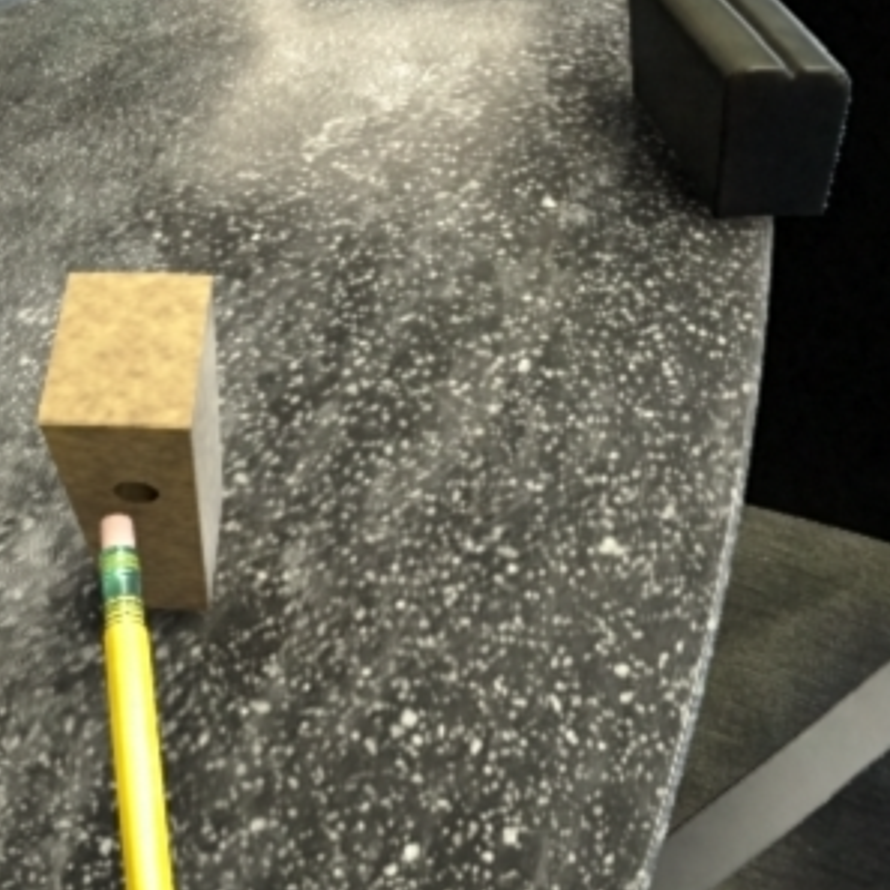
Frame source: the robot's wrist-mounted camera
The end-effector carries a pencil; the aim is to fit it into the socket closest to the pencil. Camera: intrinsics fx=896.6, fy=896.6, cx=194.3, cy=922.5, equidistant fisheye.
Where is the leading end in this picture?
[115, 521]

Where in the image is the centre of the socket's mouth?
[135, 492]

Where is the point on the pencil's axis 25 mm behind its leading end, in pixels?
[125, 635]

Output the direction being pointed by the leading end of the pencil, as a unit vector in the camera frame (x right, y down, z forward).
[-0.10, -0.99, 0.07]

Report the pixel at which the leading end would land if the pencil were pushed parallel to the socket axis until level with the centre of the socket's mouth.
[119, 495]

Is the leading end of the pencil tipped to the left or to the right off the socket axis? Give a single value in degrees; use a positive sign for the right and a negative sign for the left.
-11

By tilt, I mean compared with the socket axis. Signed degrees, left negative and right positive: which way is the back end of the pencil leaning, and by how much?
+11°

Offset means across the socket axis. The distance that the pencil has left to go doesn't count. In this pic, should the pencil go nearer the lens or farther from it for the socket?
Nearer

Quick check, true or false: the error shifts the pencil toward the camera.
False

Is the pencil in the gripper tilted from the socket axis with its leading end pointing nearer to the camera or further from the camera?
further

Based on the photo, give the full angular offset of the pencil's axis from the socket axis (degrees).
12
